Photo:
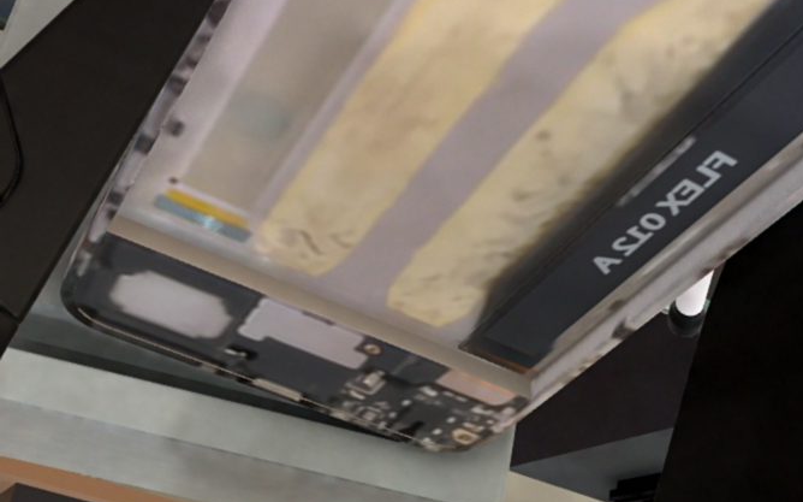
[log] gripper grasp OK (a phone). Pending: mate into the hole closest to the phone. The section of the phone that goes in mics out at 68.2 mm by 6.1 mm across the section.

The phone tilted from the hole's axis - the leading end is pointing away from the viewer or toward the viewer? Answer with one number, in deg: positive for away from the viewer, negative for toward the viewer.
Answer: -17
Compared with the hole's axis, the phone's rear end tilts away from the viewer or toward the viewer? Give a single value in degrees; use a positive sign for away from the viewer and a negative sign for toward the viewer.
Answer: +17
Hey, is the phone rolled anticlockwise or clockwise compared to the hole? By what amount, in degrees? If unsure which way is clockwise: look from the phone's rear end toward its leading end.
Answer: clockwise, 1 degree
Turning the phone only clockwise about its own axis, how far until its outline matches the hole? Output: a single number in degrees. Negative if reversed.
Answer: -1
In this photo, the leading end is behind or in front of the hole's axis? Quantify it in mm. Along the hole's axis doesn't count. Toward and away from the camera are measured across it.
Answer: in front, 0.1 mm
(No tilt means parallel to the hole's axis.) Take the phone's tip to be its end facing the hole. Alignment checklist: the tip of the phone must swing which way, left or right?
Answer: right
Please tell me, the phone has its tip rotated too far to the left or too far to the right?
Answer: Too far to the left.
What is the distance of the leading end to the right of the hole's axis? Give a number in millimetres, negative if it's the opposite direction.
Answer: +8.6
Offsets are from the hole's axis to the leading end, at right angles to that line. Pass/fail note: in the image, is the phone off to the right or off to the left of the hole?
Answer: Off to the right
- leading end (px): [272, 378]
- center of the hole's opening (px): [214, 371]
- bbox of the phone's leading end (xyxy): [69, 289, 446, 458]
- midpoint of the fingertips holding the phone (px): [525, 56]
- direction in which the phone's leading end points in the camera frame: [-0.51, 0.52, 0.68]
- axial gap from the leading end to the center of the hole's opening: 6.4 mm
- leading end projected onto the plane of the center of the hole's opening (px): [267, 388]
